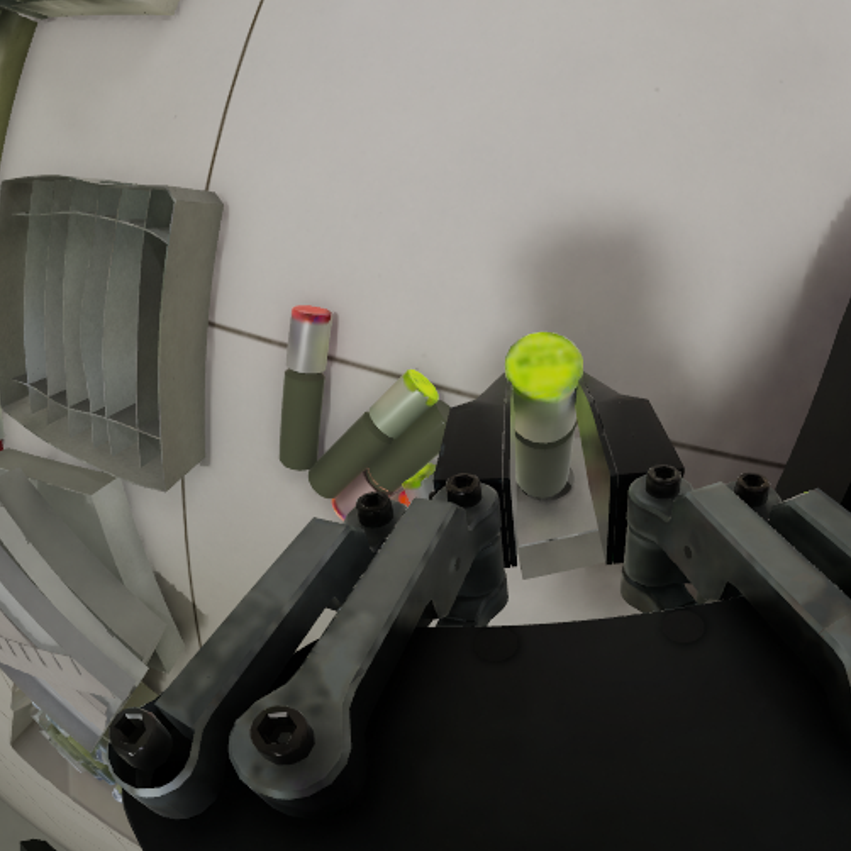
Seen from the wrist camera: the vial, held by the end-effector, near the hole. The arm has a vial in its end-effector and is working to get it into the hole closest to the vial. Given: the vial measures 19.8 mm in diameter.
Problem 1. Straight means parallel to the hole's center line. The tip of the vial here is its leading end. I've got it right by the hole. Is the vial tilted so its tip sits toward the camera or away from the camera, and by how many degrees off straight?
Tip away from the camera, 17°
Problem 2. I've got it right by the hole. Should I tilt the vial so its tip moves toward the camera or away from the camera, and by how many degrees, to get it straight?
Tip toward the camera, 17°
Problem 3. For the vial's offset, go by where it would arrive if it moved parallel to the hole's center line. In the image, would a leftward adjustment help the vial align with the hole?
No
